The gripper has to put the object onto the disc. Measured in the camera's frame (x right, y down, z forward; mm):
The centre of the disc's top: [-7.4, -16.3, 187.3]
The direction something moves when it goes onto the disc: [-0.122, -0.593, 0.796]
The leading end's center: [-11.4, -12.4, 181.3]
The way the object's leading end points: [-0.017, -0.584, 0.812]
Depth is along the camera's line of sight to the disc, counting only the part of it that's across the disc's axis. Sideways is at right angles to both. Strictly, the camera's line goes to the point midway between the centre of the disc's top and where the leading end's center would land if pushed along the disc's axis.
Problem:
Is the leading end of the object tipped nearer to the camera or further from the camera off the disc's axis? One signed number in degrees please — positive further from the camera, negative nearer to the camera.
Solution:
+2

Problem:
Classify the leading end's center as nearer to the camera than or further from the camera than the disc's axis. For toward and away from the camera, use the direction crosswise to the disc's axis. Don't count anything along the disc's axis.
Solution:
Nearer

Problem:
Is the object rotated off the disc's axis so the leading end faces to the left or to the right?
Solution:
Right

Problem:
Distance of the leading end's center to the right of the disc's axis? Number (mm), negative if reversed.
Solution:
-4.7
